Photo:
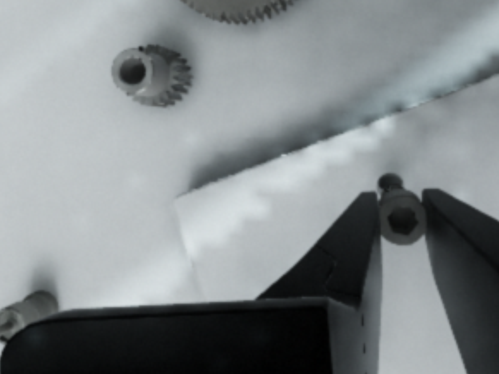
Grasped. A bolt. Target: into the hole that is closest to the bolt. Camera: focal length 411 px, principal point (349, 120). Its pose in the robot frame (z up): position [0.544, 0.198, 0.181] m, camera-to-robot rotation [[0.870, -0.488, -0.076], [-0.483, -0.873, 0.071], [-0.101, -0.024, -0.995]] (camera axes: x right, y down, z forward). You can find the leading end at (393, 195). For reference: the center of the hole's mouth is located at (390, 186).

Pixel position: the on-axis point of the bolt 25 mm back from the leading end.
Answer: (401, 216)

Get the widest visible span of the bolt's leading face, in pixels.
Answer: 26 px

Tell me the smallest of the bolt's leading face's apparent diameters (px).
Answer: 26 px

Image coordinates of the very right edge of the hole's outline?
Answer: (403, 186)

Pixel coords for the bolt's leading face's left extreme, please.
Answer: (380, 195)

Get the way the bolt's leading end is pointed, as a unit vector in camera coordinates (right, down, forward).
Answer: [0.03, -0.03, 1.00]

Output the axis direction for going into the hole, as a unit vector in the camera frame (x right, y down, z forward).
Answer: [0.10, 0.02, 0.99]

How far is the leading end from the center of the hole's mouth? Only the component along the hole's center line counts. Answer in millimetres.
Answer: Can't tell exactly from nearly end-on: roughly 0 to 10 mm. A look from the side would settle it.

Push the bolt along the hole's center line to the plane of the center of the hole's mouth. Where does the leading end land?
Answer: (393, 192)

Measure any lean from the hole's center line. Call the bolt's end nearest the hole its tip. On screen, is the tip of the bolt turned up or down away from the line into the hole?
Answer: up

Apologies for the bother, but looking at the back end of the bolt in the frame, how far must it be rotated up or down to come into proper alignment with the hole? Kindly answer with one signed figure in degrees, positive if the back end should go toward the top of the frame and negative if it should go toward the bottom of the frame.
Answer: +3°

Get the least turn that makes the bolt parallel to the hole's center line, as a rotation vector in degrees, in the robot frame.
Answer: [-5, -2, 0]

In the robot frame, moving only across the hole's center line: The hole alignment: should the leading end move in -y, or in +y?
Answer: +y

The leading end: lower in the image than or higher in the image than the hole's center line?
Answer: Lower

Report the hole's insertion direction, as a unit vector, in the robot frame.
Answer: [0.00, 0.00, -1.00]

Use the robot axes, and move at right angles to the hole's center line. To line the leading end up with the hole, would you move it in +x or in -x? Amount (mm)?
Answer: +x, 0.1 mm

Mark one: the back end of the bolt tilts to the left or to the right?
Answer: right

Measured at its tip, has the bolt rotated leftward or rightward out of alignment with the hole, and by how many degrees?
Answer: Leftward, 4°

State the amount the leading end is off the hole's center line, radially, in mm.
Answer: 2.2 mm
